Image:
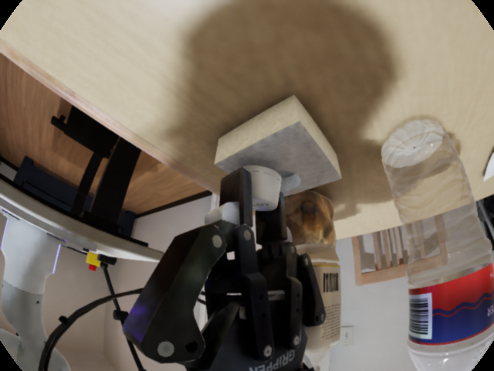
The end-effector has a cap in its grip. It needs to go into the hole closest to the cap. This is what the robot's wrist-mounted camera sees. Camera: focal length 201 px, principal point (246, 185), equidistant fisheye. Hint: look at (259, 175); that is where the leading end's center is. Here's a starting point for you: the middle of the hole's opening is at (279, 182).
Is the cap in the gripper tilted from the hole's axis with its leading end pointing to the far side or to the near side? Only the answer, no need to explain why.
near side
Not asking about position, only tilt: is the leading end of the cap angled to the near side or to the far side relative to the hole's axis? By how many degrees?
6° to the near side
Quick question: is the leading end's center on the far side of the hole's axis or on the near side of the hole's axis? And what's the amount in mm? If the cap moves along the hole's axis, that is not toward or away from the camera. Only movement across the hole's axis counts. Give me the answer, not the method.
13.5 mm to the near side
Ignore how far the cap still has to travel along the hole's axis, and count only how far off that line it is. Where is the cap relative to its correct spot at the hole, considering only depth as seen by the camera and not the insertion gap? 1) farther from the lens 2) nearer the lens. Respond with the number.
2
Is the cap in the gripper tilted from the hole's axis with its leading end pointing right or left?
right
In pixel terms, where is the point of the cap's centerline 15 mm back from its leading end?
(255, 196)
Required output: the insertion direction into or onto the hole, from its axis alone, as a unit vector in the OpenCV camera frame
[0.05, -0.87, 0.49]
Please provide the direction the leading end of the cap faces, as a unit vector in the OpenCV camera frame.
[0.17, -0.91, 0.37]
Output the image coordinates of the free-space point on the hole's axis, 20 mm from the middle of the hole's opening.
(280, 206)
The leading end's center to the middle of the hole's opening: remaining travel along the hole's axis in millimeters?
2.9 mm
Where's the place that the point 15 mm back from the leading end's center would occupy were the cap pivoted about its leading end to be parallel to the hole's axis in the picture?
(258, 195)
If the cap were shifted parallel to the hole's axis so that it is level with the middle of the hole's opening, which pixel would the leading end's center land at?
(259, 172)
